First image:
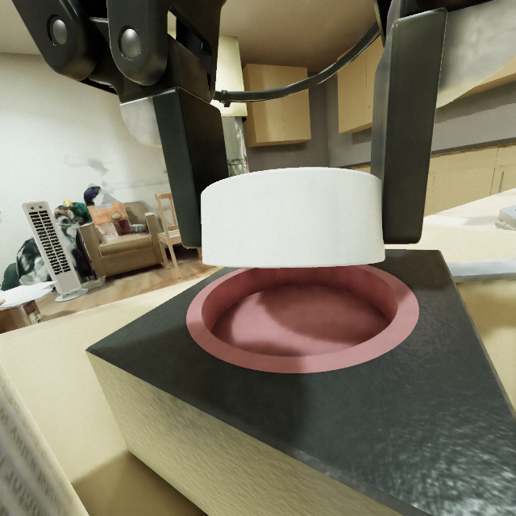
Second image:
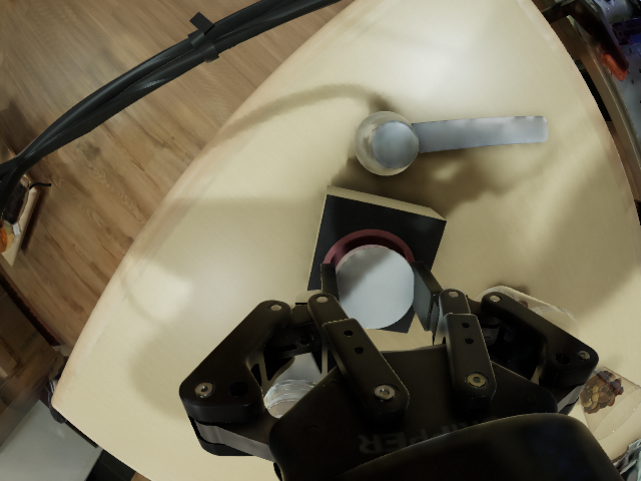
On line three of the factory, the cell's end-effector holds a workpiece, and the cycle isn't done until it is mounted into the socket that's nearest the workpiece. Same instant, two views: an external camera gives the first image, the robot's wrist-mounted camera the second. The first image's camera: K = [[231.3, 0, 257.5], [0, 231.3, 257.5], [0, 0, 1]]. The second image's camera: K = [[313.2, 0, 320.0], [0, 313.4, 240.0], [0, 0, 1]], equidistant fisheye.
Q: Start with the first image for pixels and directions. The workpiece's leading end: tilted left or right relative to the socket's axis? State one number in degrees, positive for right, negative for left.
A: -4.3
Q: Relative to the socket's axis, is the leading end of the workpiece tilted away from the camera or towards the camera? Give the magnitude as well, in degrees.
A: Towards, 15.8°
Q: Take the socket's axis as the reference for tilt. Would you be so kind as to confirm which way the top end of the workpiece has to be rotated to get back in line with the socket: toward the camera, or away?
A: Toward
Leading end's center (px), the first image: (288,260)
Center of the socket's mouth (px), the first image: (292,291)
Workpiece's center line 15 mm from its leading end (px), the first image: (287,202)
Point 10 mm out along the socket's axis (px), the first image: (289,257)
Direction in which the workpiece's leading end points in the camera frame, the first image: [0.03, 1.00, 0.05]
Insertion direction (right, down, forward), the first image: [0.13, 0.94, 0.30]
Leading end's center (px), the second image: (371,283)
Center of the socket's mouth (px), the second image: (369,275)
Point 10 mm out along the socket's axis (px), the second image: (371,282)
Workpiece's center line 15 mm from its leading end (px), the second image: (375,288)
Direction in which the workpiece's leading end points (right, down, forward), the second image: [0.01, -0.05, 1.00]
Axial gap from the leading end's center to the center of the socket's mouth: 9.3 mm
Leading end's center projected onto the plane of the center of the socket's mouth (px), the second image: (369,276)
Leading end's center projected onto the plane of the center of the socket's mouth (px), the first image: (292,292)
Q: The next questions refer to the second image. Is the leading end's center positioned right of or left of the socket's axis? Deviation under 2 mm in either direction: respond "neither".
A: neither
